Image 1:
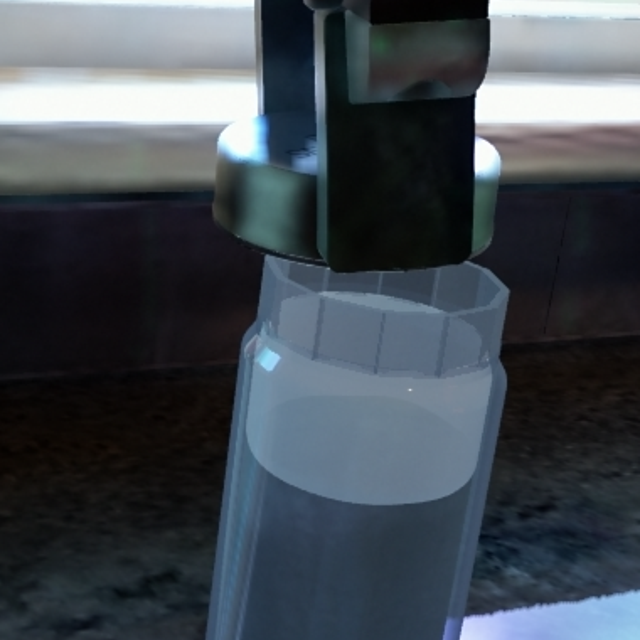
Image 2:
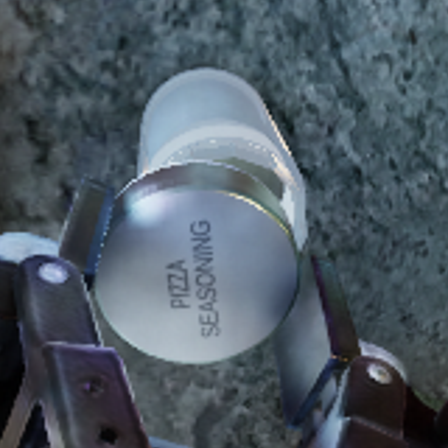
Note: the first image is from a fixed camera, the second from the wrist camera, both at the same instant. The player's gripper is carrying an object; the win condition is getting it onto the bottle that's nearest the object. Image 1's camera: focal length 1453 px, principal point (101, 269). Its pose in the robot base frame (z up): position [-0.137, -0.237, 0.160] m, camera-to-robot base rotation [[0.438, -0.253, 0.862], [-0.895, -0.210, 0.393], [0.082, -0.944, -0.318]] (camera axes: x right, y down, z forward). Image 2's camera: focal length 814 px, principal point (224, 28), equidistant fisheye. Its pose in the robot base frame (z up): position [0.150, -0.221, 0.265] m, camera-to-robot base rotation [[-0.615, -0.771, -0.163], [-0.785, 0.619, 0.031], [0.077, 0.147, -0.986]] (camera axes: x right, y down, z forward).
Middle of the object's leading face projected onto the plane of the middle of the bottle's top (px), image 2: (193, 240)
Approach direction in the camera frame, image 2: [-0.08, -0.15, 0.99]
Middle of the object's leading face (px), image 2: (194, 251)
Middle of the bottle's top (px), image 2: (226, 229)
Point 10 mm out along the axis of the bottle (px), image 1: (394, 213)
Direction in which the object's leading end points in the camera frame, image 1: [-0.03, 0.94, 0.35]
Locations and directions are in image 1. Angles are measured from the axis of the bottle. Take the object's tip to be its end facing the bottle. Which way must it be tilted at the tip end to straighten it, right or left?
left
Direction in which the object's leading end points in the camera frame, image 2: [-0.08, -0.21, 0.97]
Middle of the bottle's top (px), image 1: (385, 273)
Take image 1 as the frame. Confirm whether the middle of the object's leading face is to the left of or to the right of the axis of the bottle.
Left
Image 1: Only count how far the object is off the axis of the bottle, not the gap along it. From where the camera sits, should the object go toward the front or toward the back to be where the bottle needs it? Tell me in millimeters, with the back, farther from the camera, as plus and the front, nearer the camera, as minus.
-4 mm
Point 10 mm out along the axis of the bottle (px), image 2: (229, 247)
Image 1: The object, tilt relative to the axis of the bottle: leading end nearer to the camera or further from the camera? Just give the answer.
Further
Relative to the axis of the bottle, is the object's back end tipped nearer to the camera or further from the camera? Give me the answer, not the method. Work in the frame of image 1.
Nearer
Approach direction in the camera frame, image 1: [-0.08, 0.94, 0.32]
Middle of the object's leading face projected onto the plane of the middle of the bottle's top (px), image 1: (345, 259)
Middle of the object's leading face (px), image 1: (350, 225)
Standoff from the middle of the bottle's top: 6 mm
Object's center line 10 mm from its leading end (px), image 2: (197, 272)
